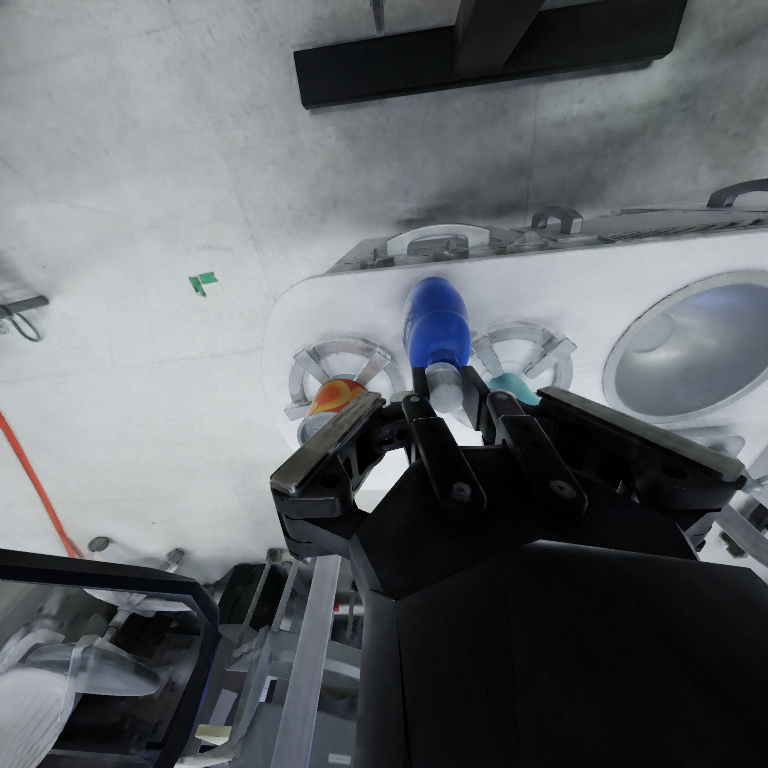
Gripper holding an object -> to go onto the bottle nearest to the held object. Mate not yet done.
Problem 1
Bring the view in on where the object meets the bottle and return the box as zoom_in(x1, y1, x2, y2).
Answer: zoom_in(380, 340, 480, 440)
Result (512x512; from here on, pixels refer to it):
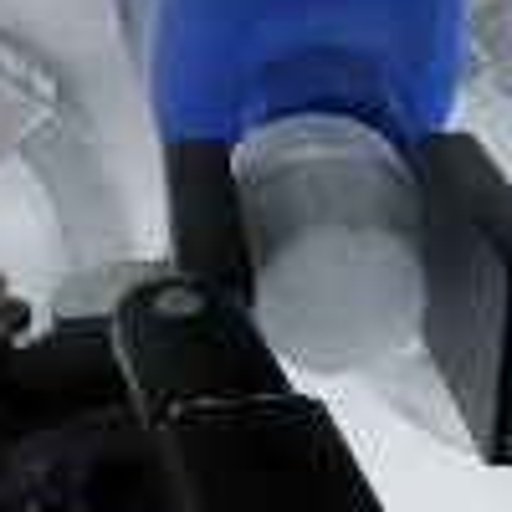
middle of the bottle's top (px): (327, 155)
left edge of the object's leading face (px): (207, 231)
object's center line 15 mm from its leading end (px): (326, 264)
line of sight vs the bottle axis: 30°
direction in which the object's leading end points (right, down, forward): [0.03, -0.44, 0.90]
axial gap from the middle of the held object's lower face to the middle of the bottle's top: 3.0 mm
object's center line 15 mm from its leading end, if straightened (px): (321, 276)
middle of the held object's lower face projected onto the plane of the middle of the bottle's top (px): (304, 193)

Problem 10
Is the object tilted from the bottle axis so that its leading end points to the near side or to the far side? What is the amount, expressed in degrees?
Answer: 5° to the far side

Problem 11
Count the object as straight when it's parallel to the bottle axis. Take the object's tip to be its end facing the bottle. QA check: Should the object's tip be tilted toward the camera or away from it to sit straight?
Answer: The tip should be tilted 5° toward the camera.

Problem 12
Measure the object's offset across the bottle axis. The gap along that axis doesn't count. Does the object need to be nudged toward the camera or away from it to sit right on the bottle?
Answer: Toward it

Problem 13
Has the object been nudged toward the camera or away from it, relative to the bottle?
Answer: Away from it

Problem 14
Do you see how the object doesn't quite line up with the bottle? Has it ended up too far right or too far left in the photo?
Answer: It's ended up too far left.

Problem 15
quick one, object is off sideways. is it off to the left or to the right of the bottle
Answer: to the left
